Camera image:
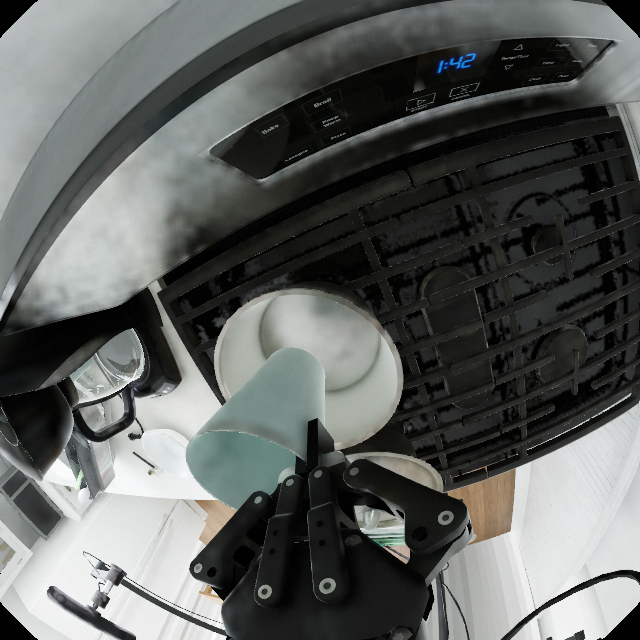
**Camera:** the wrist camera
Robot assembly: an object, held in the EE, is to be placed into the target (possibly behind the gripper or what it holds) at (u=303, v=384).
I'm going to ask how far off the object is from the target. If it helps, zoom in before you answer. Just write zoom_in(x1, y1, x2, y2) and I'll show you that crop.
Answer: zoom_in(130, 240, 460, 570)
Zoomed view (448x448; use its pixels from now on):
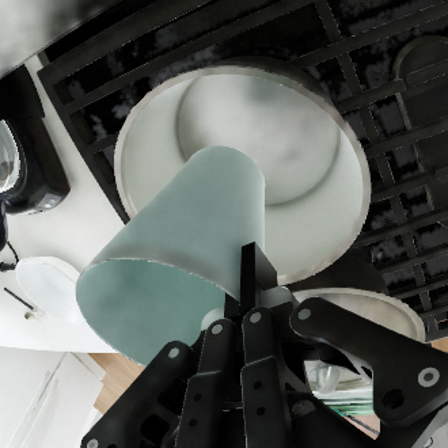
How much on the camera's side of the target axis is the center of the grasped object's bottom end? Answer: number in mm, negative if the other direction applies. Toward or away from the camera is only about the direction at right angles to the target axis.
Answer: 11
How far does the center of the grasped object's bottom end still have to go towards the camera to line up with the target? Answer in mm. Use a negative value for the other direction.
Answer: -11
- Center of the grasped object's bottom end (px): [224, 179]
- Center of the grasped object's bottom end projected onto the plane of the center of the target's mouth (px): [225, 177]
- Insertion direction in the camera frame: [0.15, -0.35, 0.92]
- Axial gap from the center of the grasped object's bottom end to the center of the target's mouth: 3 mm
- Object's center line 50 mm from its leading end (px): [206, 223]
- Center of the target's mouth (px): [236, 195]
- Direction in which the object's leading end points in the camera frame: [0.14, -0.37, 0.92]
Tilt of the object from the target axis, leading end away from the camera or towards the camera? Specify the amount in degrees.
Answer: Towards, 1°
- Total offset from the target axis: 16 mm
